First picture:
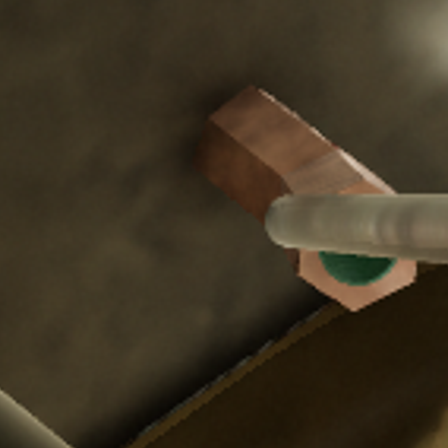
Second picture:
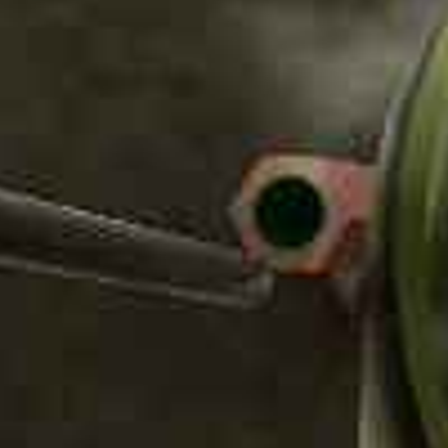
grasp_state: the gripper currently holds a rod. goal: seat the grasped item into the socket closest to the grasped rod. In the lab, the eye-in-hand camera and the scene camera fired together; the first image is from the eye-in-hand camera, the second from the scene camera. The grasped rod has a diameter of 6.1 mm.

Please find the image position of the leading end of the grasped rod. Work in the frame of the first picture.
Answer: (288, 221)
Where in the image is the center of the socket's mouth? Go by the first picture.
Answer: (359, 245)
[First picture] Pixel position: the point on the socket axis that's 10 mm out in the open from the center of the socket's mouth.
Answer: (369, 259)
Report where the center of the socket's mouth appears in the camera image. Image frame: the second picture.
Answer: (289, 212)
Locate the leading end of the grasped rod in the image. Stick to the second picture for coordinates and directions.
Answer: (255, 282)
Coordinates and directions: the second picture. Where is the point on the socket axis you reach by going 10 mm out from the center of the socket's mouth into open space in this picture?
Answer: (248, 210)
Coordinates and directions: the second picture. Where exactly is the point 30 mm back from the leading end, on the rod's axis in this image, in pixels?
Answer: (67, 241)
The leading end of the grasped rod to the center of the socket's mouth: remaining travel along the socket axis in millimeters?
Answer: 1.9 mm
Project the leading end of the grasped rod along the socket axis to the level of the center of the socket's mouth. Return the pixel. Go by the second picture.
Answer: (262, 281)
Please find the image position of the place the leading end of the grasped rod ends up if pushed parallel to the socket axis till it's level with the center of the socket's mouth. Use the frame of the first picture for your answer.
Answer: (287, 218)
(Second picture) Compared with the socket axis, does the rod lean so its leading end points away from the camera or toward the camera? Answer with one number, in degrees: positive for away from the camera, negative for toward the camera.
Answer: -7.2
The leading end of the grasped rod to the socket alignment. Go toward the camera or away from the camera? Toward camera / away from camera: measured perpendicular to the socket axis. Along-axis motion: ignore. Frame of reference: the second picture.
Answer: toward
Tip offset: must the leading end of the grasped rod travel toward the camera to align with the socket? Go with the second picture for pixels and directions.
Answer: yes
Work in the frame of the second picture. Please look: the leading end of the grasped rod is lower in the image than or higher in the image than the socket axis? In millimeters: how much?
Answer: lower, 8.5 mm
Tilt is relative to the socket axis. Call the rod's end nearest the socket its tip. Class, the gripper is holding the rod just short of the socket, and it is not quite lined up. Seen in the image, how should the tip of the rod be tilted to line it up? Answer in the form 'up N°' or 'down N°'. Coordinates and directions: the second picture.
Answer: up 9.1°
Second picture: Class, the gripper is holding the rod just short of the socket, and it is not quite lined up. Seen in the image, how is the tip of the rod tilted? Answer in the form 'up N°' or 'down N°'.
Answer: down 9.1°
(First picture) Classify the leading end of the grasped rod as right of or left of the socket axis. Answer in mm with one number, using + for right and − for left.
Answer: -8.4
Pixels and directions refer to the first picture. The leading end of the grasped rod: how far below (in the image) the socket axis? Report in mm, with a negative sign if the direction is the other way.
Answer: -3.7
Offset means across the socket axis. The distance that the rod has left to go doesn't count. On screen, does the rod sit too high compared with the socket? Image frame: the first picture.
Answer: Yes
